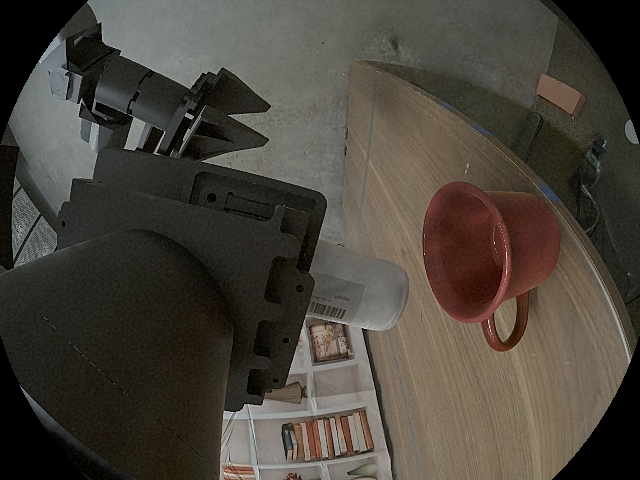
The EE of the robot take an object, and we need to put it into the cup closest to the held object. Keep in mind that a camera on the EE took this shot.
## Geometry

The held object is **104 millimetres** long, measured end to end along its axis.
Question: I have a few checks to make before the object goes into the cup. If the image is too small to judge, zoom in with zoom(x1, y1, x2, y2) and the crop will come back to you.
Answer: zoom(270, 110, 560, 400)
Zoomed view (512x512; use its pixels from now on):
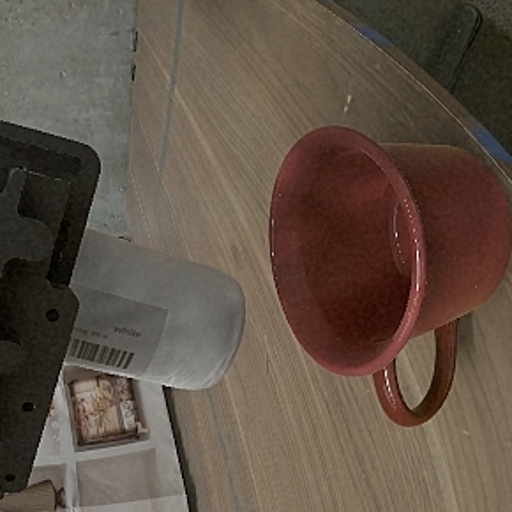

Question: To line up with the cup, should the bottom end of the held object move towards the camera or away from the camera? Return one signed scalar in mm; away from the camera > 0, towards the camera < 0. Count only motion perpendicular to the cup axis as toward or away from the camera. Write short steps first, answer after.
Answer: Leading end at (224, 334), cup at (326, 254)
Gap along the axis ≈ 36.2 mm
Pushed straight in, it lands at (299, 318)
Its miss has a component of 38.2 px away from the camera
Scale that way ≈ 1.36 px/mm
Offset = 38.2 / 1.36 = 28.1 mm
=> -28.1

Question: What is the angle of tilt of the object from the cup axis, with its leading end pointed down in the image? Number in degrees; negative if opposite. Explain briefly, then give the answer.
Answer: Leading end at (224, 334)
50 mm back along its center line: (104, 303)
If it were straight, that would be at (100, 354)
The difference has a component of 50.5 px up in the image
At about 2.62 px/mm, that's 50.5 / 2.62 = 19.3 mm
Its back end leans asin(19.3 / 50) = 23° that way, so its leading end points down in the image
=> +23

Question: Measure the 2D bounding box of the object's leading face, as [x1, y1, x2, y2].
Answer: [202, 284, 249, 385]

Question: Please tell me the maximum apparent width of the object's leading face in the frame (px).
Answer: 103

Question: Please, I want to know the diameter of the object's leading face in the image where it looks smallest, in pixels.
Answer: 39

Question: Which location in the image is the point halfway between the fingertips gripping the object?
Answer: (1, 268)

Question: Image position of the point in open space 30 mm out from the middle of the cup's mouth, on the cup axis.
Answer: (259, 265)

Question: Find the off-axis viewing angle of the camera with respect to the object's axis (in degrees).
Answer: 68
